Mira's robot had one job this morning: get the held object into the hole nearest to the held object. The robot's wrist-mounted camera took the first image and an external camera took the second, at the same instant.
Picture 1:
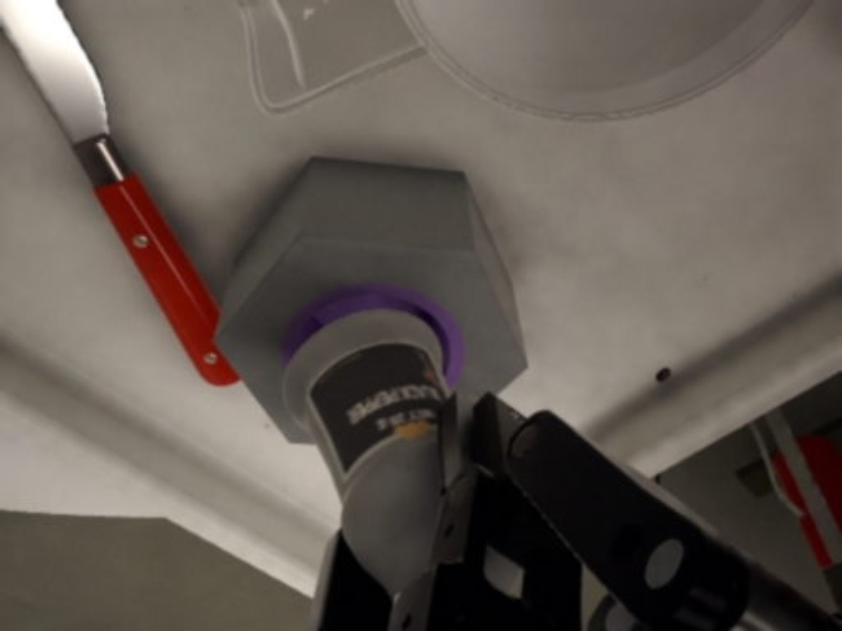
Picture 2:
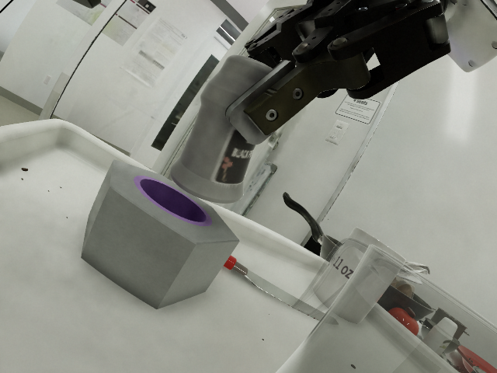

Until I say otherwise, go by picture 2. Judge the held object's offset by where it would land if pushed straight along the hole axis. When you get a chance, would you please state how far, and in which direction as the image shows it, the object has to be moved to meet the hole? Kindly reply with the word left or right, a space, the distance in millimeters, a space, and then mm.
left 11.4 mm
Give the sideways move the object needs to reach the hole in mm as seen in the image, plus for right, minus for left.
-11.4 mm
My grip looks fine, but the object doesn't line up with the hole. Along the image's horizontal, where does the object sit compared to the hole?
To the right of it.
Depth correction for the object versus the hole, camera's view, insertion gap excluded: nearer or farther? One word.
farther
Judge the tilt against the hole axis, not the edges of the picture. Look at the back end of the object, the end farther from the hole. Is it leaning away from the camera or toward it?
Toward it
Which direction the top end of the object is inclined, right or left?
It is inclined to the left.
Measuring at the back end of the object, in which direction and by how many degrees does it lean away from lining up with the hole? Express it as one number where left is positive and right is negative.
+11°
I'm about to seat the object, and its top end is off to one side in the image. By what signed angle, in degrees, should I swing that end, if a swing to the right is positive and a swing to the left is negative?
11°
